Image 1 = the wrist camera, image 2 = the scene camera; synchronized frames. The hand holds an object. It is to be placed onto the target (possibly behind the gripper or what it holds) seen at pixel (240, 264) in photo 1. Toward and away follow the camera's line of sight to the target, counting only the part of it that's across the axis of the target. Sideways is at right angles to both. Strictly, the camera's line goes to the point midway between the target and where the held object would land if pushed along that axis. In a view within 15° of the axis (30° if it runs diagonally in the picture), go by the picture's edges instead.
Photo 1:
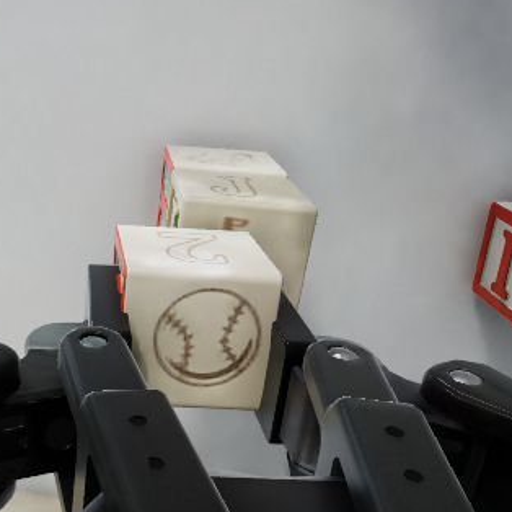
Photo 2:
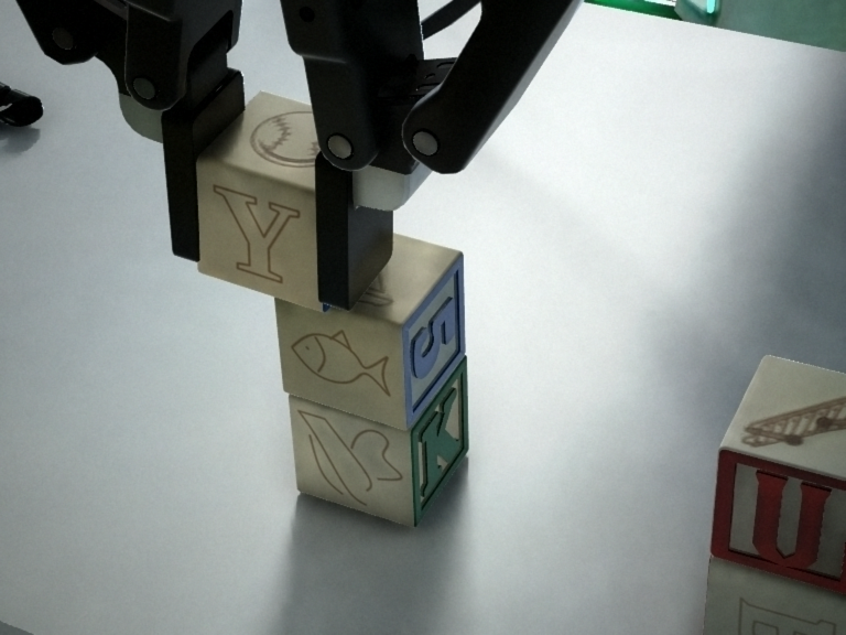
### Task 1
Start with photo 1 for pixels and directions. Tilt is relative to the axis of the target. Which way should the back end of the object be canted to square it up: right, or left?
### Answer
It should be canted left.
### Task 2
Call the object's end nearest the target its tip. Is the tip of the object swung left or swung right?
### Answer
It's swung left.
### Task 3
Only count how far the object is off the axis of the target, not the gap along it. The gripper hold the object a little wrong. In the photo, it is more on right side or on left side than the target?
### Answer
Left side
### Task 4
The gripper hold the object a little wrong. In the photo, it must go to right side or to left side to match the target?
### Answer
Right side
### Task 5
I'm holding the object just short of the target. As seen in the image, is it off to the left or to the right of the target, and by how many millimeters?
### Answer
To the left, 16.0 mm
